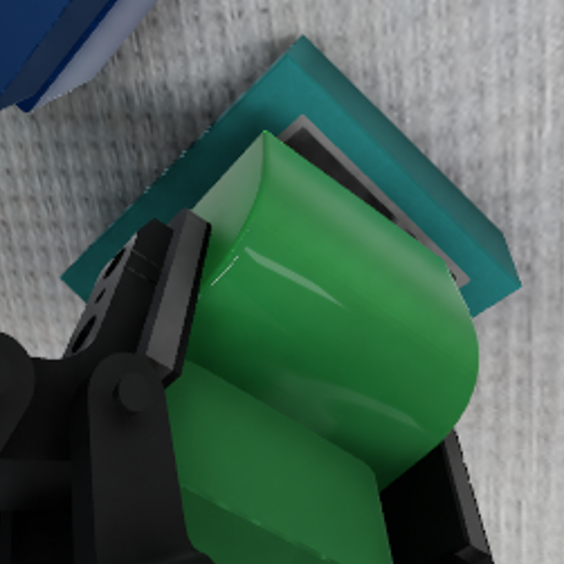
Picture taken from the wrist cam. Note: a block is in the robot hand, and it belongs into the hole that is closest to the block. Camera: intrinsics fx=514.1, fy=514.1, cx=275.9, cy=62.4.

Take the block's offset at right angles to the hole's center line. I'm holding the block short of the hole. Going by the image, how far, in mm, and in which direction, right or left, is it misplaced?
5.1 mm, left
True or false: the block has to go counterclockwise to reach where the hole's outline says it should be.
False.
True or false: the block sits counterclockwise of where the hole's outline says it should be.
True.
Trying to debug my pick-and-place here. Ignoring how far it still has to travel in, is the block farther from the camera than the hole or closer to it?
Closer
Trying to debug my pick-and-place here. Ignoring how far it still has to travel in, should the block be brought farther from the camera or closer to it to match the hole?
Farther
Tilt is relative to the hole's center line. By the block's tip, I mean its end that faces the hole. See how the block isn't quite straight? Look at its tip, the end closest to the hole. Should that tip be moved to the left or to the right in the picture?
Right
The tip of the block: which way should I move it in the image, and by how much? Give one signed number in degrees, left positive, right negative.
-15°
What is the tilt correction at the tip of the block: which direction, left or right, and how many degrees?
Right, 15°
